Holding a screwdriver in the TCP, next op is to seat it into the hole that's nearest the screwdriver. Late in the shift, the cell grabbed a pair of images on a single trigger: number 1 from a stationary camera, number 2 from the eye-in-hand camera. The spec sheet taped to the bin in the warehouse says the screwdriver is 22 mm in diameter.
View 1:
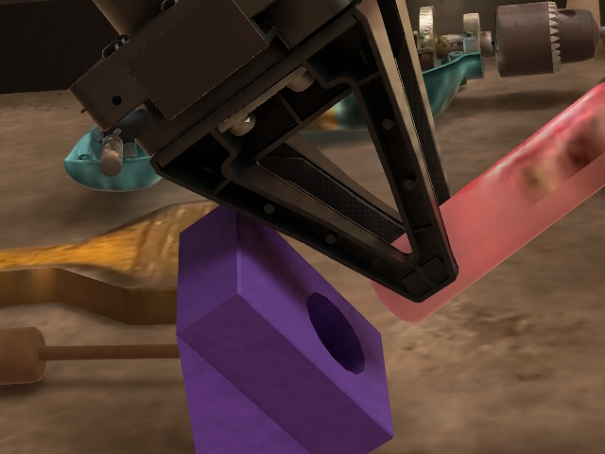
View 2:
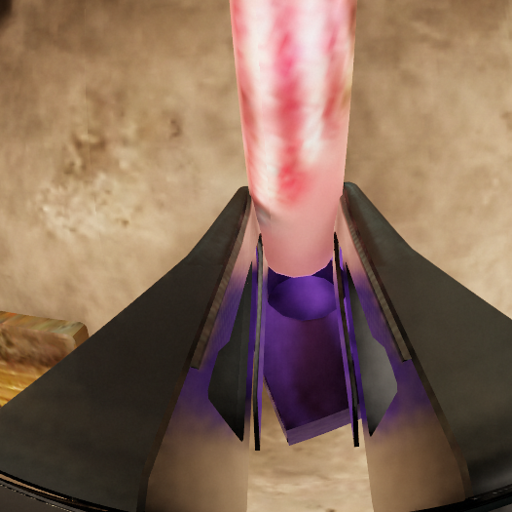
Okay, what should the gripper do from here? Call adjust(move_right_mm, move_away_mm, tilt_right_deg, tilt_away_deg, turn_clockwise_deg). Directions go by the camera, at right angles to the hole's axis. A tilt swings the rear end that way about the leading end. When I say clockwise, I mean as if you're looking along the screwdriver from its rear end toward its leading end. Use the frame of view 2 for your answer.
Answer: adjust(2.3, 0.1, -1, 4, 0)

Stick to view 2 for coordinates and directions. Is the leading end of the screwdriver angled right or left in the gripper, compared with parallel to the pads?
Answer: left
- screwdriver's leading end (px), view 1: (389, 295)
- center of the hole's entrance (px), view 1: (336, 332)
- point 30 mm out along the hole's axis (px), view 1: (423, 276)
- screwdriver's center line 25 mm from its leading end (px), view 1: (459, 242)
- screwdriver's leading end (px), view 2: (296, 249)
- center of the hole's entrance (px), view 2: (305, 284)
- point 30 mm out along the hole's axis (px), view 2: (304, 220)
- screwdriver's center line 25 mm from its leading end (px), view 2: (296, 188)
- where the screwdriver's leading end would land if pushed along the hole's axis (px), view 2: (298, 285)
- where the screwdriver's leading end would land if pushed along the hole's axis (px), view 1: (337, 329)

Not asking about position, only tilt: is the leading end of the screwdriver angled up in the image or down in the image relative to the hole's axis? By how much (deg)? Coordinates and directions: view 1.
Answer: 4.1° down

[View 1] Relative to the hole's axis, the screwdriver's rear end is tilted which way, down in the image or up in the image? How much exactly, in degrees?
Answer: 4.1° up
